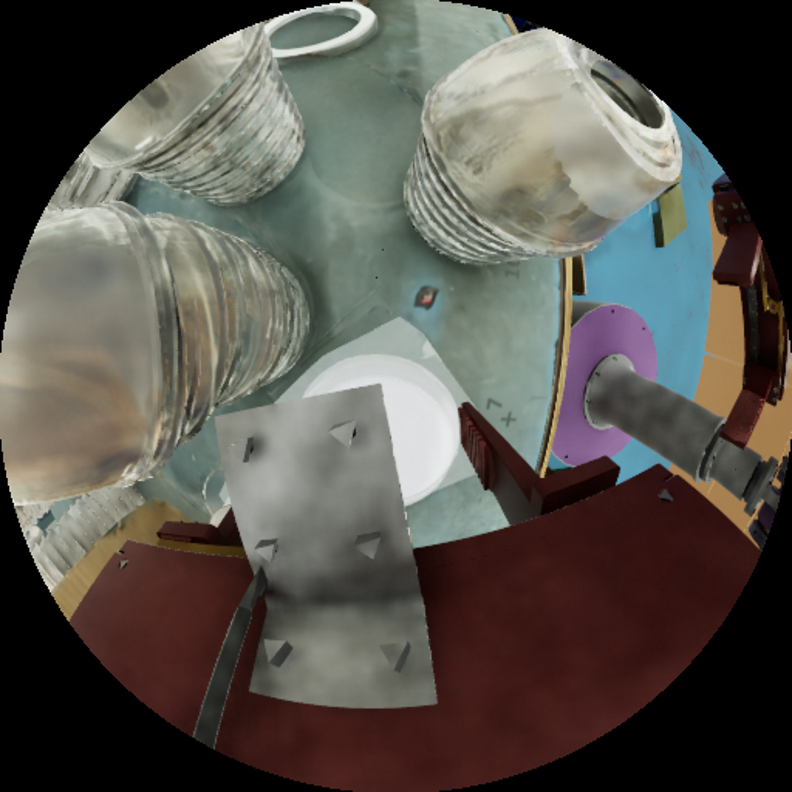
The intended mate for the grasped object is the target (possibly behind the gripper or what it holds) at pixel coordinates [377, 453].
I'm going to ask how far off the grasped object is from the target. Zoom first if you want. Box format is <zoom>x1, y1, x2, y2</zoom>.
<zoom>180, 290, 520, 630</zoom>
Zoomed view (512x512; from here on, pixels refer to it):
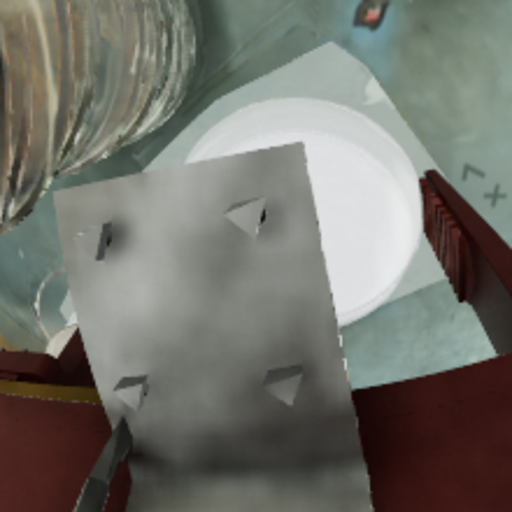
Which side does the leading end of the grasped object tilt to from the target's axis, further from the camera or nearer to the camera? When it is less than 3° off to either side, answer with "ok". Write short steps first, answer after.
Leading end at (298, 223)
10 mm back along its center line: (298, 239)
If it were straight, that would be at (298, 238)
The difference has a component of 0.8 px further from the camera
At about 2.76 px/mm, that's 0.8 / 2.76 = 0.3 mm
Its rear end leans asin(0.3 / 10) = 2° that way, so its leading end points nearer to the camera
So: ok
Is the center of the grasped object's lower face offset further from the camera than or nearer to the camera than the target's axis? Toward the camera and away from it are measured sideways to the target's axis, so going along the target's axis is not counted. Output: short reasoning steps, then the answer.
Leading end at (298, 223), target at (298, 247)
Gap along the axis ≈ 6.8 mm
Pushed straight on, it lands at (299, 214)
Its miss has a component of 32.7 px nearer to the camera
Scale that way ≈ 2.45 px/mm
Offset = 32.7 / 2.45 = 13.3 mm
So: Nearer
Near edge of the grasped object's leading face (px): (304, 96)
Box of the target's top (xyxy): [183, 133, 414, 332]
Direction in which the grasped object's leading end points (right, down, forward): [-0.05, -0.35, 0.93]
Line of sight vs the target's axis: 31°
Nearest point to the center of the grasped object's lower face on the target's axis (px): (298, 257)
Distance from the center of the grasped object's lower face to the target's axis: 13.4 mm
